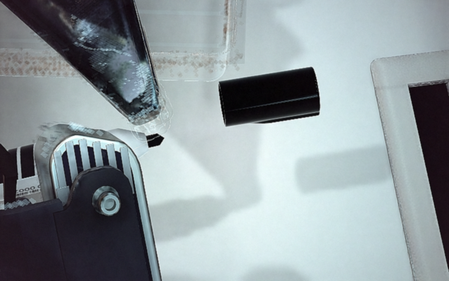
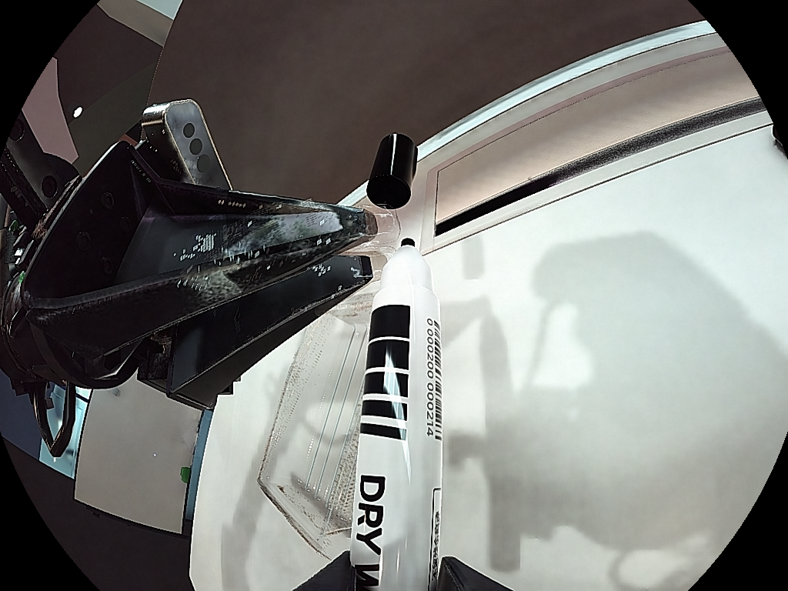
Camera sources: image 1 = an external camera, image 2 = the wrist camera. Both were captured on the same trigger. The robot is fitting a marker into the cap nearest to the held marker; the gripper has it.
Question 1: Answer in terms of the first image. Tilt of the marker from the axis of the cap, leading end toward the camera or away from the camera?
Away
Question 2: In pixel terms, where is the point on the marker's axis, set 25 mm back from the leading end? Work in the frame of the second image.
[405, 311]
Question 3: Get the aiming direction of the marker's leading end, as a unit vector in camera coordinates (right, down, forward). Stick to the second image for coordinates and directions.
[0.05, -0.80, 0.60]
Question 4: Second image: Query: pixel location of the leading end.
[408, 238]
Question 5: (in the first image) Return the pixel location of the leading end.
[164, 137]
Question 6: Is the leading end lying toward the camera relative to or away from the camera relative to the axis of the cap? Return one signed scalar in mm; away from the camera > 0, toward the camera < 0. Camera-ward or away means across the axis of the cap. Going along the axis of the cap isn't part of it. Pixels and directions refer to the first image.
1.9
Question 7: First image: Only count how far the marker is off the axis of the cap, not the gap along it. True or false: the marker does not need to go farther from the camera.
True
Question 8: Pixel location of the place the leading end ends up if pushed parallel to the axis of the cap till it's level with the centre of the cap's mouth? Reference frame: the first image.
[225, 128]
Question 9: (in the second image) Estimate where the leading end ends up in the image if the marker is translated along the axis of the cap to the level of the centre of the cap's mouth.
[412, 195]
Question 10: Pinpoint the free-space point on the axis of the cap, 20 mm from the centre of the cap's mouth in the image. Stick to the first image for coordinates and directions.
[160, 113]
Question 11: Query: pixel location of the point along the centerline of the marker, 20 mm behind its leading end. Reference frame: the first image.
[104, 151]
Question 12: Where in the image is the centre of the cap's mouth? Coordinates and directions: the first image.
[221, 104]
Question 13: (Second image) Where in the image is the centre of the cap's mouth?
[388, 193]
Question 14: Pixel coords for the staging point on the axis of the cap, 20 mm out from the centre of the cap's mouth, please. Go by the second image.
[380, 235]
